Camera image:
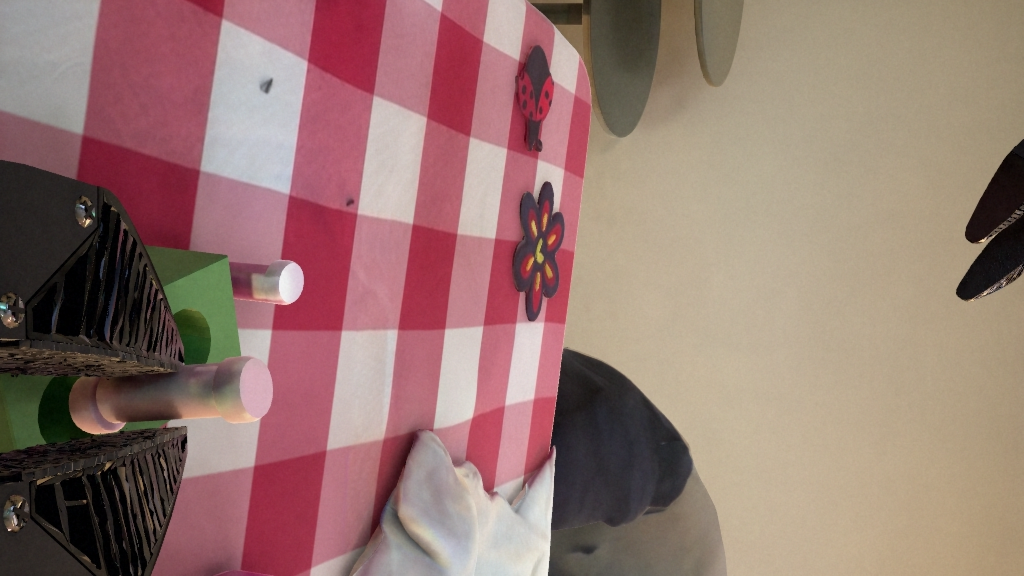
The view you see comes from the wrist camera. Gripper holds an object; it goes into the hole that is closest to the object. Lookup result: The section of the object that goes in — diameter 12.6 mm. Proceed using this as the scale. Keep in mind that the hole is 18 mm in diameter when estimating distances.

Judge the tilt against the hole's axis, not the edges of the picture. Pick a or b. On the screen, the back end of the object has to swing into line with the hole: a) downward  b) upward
a
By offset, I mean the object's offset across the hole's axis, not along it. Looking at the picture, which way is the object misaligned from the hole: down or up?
Up
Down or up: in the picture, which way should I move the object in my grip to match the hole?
down
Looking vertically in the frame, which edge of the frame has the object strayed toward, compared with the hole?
The top edge
